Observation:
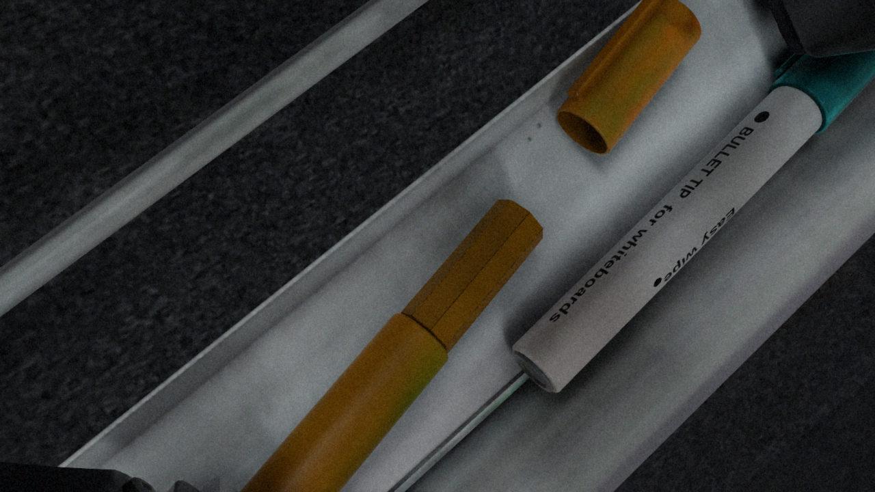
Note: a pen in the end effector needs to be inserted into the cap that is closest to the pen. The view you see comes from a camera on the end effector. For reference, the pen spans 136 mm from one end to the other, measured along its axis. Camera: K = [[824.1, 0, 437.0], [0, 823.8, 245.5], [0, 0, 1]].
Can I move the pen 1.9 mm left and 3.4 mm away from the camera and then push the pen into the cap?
Not yet. Swing the pen's back end 9 deg away from the camera, pivoting on its leading end. Then make that move, and push it straight in.
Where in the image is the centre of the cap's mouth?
[582, 132]
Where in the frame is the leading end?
[520, 219]
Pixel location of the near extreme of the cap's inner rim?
[589, 123]
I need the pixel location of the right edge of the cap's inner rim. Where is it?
[605, 152]
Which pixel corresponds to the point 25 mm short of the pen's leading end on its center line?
[453, 298]
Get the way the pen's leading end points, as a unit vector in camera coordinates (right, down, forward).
[0.63, -0.72, 0.29]
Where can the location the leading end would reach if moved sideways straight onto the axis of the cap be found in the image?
[512, 216]
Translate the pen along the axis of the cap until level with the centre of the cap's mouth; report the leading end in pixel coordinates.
[591, 134]
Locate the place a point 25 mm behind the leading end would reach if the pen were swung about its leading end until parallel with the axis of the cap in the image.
[452, 300]
